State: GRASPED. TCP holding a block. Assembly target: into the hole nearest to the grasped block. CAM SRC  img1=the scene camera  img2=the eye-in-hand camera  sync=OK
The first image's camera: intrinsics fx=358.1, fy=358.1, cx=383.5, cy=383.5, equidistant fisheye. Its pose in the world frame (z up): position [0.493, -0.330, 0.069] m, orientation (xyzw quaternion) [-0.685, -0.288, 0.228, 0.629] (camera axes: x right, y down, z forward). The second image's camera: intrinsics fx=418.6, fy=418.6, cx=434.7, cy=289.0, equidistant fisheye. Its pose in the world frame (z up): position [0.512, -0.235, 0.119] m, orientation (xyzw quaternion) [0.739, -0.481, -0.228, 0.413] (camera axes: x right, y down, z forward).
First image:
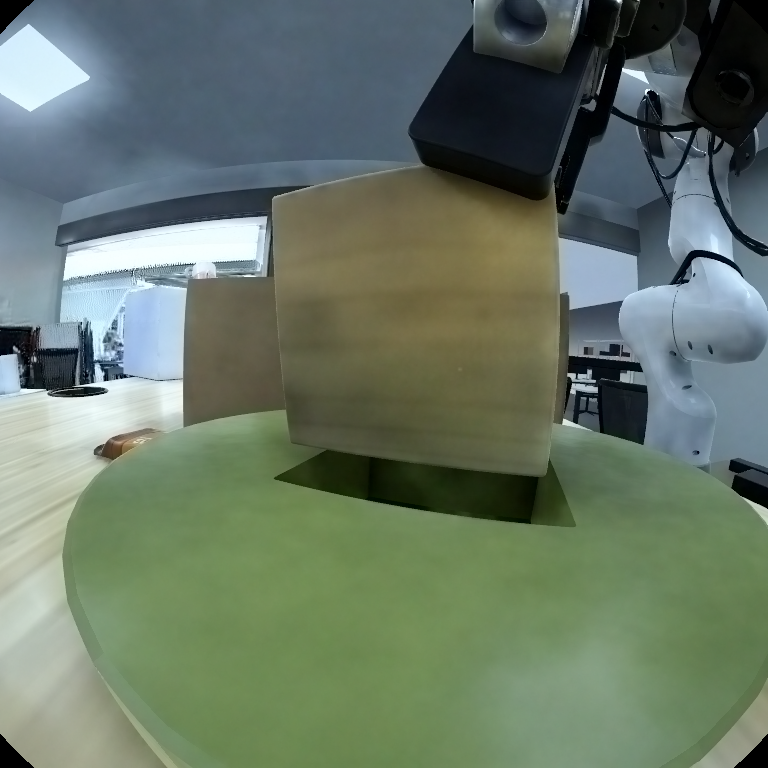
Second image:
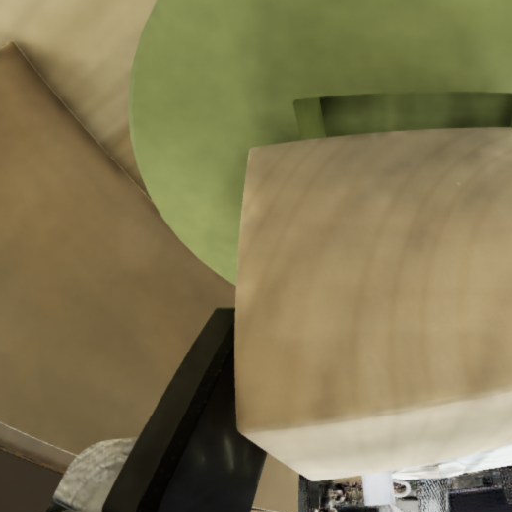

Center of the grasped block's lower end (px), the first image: (438, 418)
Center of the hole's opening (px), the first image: (440, 461)
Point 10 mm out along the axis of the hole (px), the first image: (443, 417)
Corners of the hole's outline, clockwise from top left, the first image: (271, 478), (371, 425), (543, 444), (577, 527)
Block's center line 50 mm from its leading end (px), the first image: (433, 206)
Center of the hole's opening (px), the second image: (421, 187)
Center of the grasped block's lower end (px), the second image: (383, 220)
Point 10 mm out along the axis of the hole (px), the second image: (423, 217)
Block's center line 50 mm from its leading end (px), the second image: (429, 439)
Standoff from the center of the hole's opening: 8.0 mm
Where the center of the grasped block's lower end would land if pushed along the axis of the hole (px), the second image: (384, 196)
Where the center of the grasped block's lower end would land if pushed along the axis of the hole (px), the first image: (435, 449)
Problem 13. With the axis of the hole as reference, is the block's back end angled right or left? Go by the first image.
Left
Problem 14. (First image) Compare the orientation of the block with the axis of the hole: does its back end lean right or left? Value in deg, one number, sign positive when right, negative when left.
-4
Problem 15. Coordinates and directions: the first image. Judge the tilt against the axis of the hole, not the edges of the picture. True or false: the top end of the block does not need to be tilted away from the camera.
False
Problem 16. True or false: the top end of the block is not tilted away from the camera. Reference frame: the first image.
True
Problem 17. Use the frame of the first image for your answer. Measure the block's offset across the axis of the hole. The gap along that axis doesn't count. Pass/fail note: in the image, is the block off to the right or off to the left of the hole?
Off to the left
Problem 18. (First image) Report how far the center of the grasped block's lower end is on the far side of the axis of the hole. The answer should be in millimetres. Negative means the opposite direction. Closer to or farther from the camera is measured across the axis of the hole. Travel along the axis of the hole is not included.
9.3
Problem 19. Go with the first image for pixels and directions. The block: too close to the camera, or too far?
Too far
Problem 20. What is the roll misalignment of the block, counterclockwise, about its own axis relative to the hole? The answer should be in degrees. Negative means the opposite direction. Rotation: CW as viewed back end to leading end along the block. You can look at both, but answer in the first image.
-4
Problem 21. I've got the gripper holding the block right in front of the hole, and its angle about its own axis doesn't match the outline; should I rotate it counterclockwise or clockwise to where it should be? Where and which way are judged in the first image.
Rotate it 4° counterclockwise.
